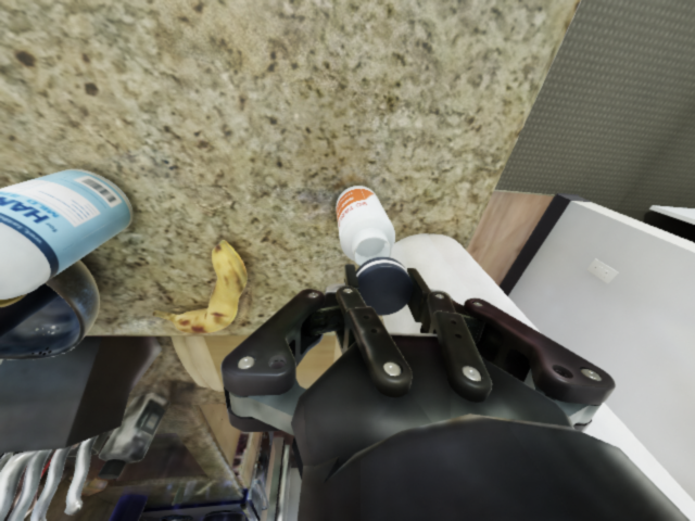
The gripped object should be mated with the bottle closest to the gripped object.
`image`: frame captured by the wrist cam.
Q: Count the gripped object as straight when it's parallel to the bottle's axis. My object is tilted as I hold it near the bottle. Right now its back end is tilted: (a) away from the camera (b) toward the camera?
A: b
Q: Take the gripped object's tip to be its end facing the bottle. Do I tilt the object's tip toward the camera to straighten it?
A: Yes.
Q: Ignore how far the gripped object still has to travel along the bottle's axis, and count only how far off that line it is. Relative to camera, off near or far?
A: Far
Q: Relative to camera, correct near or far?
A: Near
